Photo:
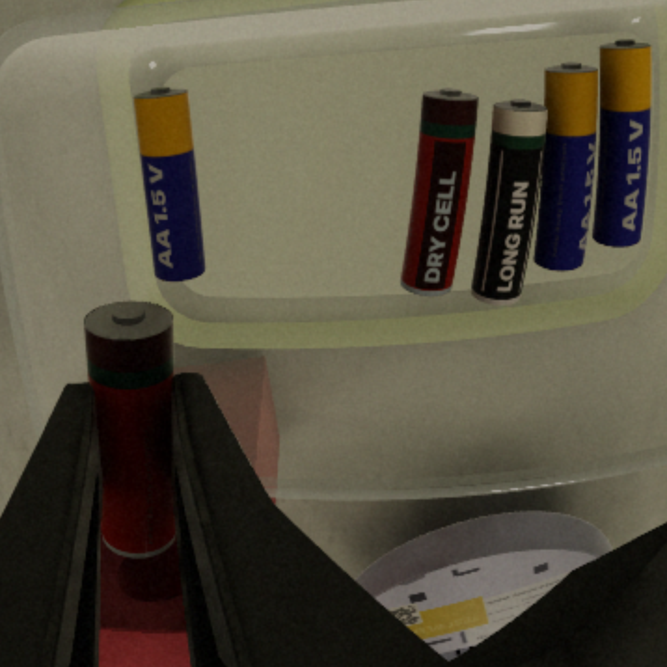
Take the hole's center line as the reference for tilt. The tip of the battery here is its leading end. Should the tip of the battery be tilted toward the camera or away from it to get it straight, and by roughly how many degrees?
Toward the camera, 3°

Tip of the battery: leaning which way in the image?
Left

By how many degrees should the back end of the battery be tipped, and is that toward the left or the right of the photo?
11°, toward the left.

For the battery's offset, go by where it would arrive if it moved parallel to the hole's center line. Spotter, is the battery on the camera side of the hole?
No

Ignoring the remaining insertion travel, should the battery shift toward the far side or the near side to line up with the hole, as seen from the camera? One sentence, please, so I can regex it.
It should shift toward the near side.

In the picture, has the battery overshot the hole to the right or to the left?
It has overshot to the left.
